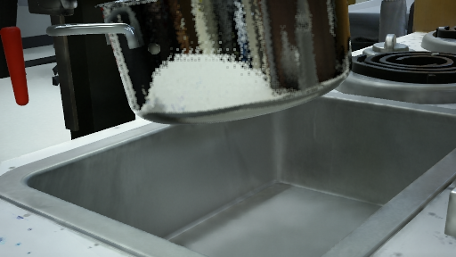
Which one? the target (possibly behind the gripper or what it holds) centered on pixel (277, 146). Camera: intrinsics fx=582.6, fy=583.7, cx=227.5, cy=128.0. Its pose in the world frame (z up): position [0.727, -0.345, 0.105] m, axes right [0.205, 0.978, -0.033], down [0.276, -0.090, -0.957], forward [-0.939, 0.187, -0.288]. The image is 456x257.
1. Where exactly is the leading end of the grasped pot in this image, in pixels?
[242, 97]
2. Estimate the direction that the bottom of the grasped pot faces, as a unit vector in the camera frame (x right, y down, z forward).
[0.18, 0.95, 0.25]
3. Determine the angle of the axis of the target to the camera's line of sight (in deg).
71.4
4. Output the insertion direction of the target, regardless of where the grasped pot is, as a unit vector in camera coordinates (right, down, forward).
[0.03, 0.96, 0.29]
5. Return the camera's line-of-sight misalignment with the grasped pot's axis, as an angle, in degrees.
78.1
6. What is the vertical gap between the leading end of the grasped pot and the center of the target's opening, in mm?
28.3
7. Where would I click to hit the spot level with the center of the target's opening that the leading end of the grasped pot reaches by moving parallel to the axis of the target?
[243, 147]
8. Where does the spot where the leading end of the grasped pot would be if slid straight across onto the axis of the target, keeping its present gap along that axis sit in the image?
[277, 96]
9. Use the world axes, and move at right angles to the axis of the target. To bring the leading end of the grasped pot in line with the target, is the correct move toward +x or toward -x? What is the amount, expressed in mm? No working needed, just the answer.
4.5 mm +x
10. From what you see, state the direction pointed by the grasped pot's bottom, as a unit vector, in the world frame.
[0.06, 0.14, -0.99]
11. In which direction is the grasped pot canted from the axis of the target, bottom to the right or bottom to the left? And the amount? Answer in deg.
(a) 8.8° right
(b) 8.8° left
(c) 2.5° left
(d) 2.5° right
a
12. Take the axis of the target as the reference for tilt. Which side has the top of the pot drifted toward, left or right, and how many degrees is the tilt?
Left, 8.8°
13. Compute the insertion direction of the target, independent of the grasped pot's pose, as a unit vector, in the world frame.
[0.00, 0.00, -1.00]
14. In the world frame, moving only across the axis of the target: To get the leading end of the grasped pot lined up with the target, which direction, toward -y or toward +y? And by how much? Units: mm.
18.0 mm +y
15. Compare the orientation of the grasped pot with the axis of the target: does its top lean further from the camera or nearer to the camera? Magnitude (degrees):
1.4° further
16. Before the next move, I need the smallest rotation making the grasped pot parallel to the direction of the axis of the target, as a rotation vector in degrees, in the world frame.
[-8, 4, 0]
